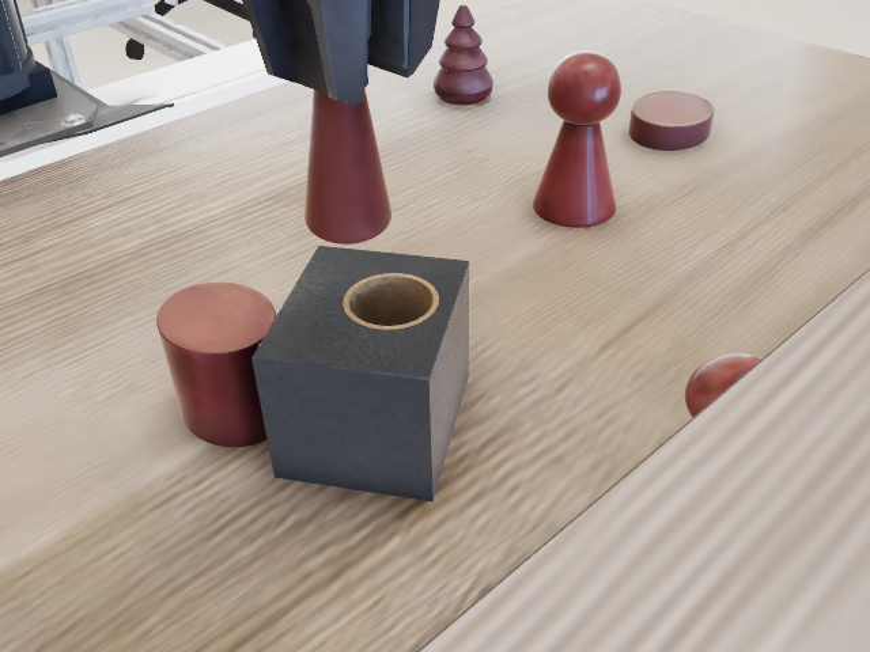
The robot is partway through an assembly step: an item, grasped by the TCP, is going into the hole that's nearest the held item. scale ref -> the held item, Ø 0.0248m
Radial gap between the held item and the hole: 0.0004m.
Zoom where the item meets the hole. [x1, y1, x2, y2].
[190, 40, 540, 390]
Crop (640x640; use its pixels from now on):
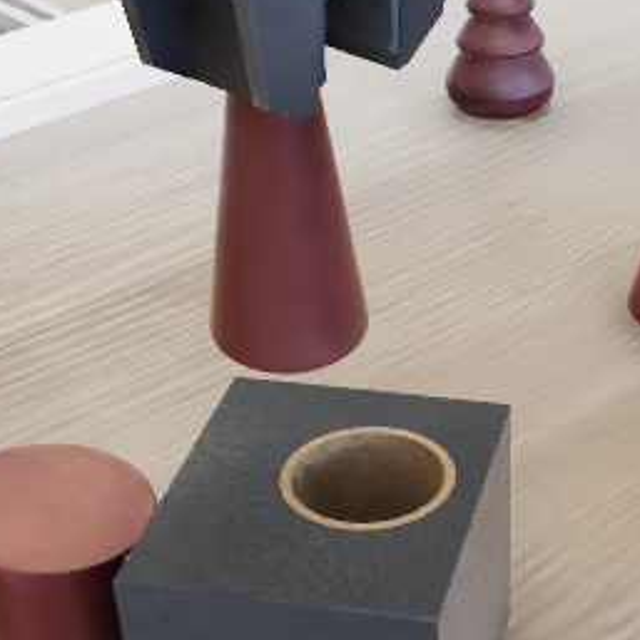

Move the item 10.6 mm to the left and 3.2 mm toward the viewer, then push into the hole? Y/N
No. That move goes the wrong way. Tilt the item's back end 10 deg away from the viewer, pivoting on its bottom. Move the item 10.6 mm to the right and 3.2 mm toward the viewer. Then push it straight in.
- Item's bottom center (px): [289, 321]
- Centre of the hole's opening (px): [367, 476]
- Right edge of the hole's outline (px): [444, 470]
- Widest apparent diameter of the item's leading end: 160 px
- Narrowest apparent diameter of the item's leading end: 103 px
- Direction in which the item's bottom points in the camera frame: [-0.02, 0.67, 0.74]
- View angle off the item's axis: 49 deg

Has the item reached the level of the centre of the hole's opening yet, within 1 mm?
No
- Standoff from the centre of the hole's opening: 28.6 mm
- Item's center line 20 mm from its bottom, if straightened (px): [278, 205]
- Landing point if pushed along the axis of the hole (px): [303, 469]
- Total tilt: 10 deg
